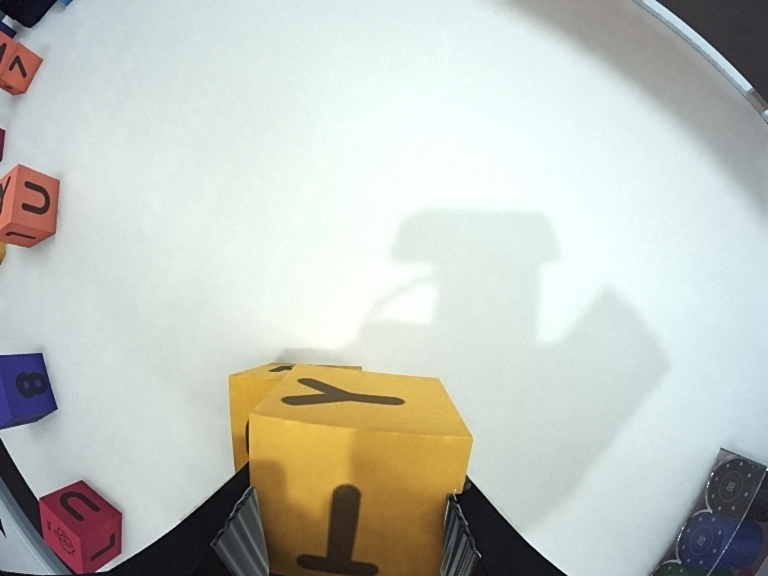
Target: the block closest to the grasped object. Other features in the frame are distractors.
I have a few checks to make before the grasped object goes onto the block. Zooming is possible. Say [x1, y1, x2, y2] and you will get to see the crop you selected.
[190, 116, 650, 576]
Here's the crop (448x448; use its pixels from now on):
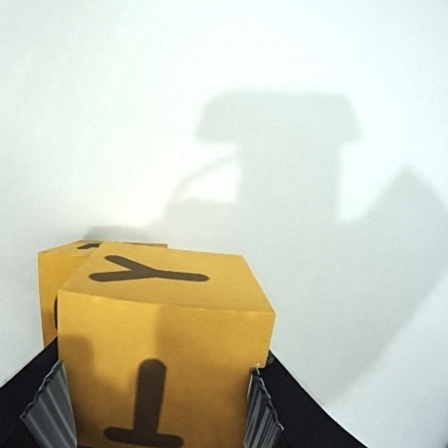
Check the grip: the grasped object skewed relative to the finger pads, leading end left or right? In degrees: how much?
1 degree right
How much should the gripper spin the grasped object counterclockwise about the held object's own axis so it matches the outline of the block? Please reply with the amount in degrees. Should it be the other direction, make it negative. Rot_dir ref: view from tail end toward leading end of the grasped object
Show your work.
Across its leading end, its midline runs from (101, 303) to (233, 317)
Matched to the block, that would run from (101, 309) to (234, 311)
So it's rolled about 6° clockwise
=> 6
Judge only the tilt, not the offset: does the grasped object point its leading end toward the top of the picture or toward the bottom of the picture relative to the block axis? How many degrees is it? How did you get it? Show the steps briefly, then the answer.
Leading end at (167, 311)
30 mm back along its center line: (162, 354)
If it were straight, that would be at (151, 343)
The difference has a component of 10.0 px toward the bottom of the picture
At about 3.03 px/mm, that's 10.0 / 3.03 = 3.3 mm
Its tail end leans asin(3.3 / 30) = 6° that way, so its leading end points toward the top of the picture
=> 6 degrees up
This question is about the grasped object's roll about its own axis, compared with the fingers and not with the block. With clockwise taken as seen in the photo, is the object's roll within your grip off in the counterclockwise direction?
No
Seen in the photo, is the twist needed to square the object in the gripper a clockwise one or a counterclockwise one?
It's a counterclockwise twist.
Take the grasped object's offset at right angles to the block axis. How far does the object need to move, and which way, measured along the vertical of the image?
6.8 mm toward the bottom
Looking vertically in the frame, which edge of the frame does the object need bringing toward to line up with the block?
The bottom edge
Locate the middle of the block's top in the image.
(91, 314)
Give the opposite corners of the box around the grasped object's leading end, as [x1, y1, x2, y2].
[99, 240, 243, 370]
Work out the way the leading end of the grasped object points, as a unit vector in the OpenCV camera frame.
[-0.01, -0.03, 1.00]
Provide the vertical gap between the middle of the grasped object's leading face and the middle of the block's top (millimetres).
9.8
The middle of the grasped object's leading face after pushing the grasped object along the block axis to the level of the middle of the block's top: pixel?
(170, 304)
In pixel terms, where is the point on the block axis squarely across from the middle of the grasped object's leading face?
(83, 321)
